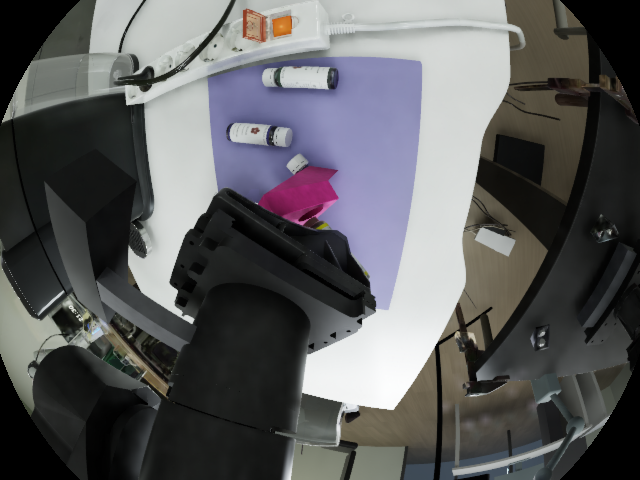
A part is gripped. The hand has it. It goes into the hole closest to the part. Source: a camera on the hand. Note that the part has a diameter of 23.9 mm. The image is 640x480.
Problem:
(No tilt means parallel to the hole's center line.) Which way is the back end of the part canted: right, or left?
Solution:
It's canted right.
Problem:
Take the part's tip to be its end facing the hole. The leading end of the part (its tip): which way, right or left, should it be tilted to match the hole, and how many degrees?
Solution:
Right, 10°
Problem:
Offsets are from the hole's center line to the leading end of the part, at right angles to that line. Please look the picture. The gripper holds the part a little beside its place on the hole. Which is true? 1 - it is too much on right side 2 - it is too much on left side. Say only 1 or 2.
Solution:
2
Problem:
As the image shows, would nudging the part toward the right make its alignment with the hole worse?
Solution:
No
